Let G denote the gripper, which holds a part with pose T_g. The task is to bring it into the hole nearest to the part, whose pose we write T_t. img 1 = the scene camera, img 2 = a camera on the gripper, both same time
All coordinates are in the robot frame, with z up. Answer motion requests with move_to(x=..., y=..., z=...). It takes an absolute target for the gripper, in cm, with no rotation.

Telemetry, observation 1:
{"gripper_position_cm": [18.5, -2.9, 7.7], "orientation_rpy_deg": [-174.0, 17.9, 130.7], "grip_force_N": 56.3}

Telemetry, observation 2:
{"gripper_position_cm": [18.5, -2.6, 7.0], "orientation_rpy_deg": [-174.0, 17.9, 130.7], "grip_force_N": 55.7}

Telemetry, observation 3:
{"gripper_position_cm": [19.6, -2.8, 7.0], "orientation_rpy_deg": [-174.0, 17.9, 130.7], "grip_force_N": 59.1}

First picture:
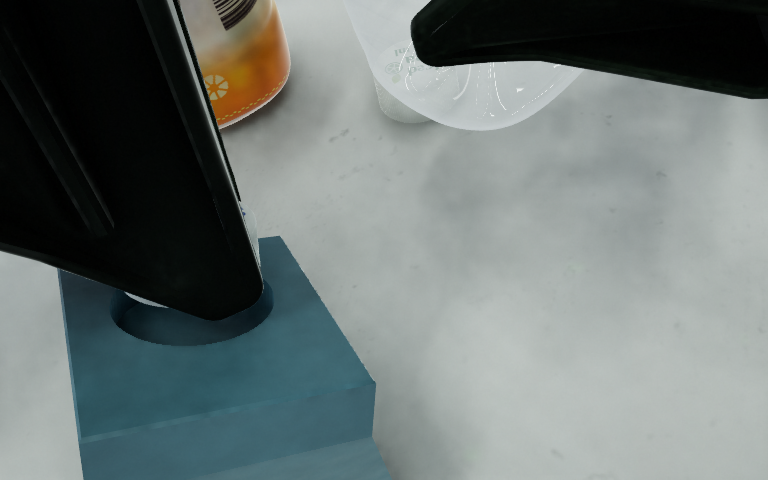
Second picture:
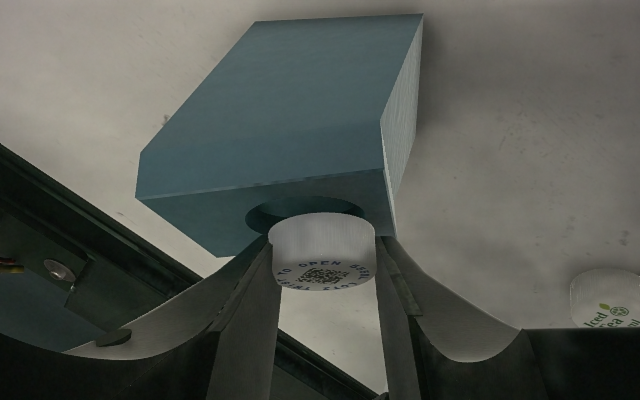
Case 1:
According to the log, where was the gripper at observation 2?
[18.5, -2.6, 7.0]
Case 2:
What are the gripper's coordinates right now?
[19.6, -2.8, 7.0]
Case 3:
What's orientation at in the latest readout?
[-174.0, 17.9, 130.7]
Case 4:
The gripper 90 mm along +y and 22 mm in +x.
move_to(x=21.8, y=6.2, z=7.0)
